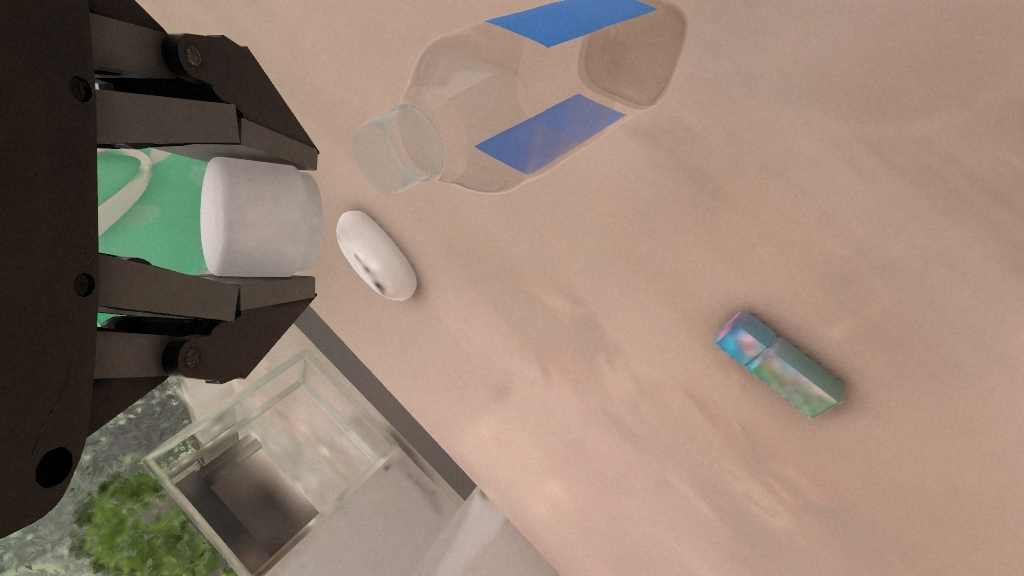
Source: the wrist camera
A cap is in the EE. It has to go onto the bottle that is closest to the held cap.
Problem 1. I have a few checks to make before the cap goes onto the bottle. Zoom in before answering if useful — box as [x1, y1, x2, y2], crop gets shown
[130, 0, 510, 380]
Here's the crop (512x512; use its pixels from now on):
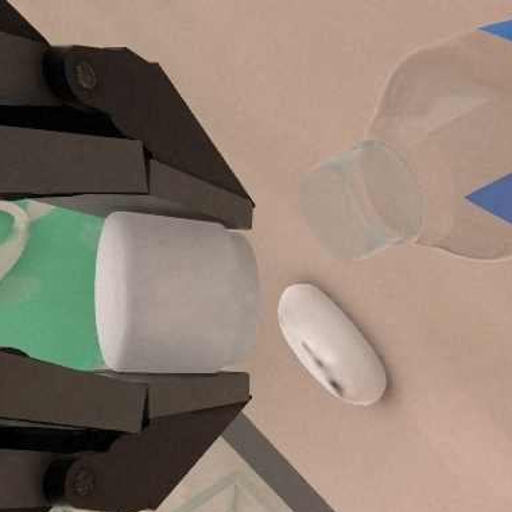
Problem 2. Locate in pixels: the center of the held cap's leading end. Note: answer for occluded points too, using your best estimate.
(236, 299)
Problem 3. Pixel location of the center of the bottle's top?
(339, 213)
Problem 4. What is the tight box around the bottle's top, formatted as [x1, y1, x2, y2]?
[304, 161, 376, 261]
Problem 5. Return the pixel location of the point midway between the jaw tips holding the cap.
(192, 299)
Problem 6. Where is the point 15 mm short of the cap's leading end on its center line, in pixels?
(161, 294)
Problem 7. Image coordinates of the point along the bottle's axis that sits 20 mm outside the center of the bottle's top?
(277, 240)
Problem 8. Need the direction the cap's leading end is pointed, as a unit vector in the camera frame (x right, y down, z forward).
[0.76, -0.01, 0.65]
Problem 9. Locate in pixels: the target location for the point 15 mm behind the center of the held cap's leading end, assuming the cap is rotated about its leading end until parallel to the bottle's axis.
(174, 329)
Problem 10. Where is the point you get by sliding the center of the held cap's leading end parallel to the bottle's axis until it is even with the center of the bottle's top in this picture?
(371, 234)
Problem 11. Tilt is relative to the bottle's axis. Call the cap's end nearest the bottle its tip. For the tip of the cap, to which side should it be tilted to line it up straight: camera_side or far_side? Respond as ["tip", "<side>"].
["tip", "far_side"]
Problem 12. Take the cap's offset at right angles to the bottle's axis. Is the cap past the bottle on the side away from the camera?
No
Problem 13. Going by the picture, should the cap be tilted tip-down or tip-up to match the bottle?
tip-up
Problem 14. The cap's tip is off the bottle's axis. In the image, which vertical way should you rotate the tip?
Up
